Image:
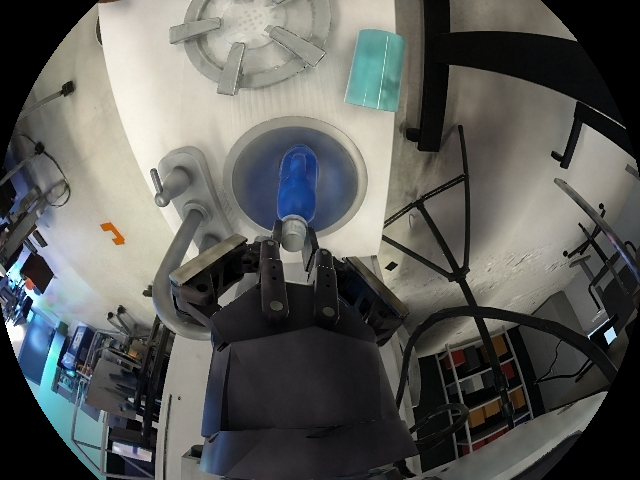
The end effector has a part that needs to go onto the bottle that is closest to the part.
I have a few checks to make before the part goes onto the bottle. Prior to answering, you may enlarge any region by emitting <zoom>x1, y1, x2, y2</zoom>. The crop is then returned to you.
<zoom>260, 190, 360, 290</zoom>
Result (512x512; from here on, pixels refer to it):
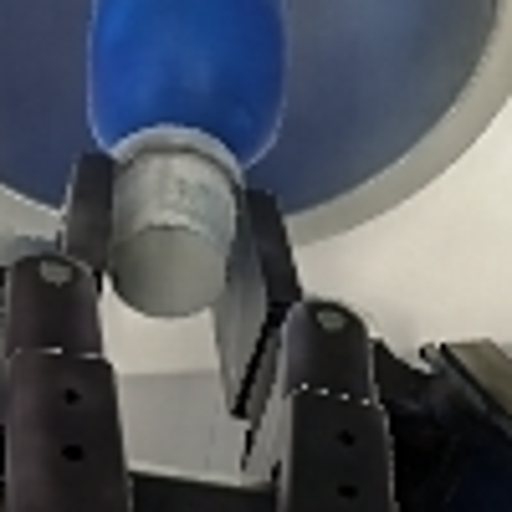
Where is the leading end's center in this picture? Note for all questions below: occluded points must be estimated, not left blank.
(170, 188)
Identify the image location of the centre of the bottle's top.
(184, 128)
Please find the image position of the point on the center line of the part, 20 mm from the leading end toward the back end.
(168, 257)
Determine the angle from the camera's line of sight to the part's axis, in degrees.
33°
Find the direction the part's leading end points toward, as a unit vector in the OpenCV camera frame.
[-0.09, -0.59, 0.80]
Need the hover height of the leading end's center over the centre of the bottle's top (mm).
17 mm
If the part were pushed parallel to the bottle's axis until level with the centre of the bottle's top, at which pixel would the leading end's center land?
(174, 127)
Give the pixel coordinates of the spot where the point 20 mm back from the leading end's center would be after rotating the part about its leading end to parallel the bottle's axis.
(165, 269)
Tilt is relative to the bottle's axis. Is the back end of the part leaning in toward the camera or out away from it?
toward
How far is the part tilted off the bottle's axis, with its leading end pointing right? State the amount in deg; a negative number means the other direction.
-1
